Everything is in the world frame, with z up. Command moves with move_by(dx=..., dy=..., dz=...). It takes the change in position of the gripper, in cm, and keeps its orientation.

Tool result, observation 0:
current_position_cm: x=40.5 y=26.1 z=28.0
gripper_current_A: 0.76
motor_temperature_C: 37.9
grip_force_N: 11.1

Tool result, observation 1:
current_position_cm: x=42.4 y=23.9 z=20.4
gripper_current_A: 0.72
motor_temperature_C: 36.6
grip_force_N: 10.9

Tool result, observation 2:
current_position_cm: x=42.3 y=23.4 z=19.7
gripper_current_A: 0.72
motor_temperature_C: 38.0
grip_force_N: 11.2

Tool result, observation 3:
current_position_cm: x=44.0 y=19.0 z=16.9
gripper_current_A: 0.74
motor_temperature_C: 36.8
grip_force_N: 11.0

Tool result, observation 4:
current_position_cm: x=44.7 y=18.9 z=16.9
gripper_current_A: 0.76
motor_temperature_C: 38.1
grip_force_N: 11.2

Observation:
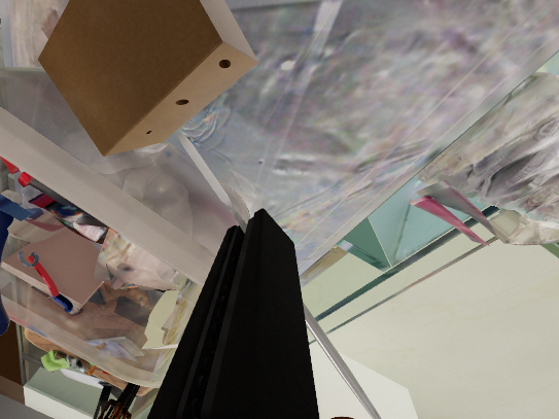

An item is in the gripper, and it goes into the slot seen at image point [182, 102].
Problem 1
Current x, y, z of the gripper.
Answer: x=44.7 y=18.9 z=16.9
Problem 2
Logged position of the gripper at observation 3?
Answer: x=44.0 y=19.0 z=16.9
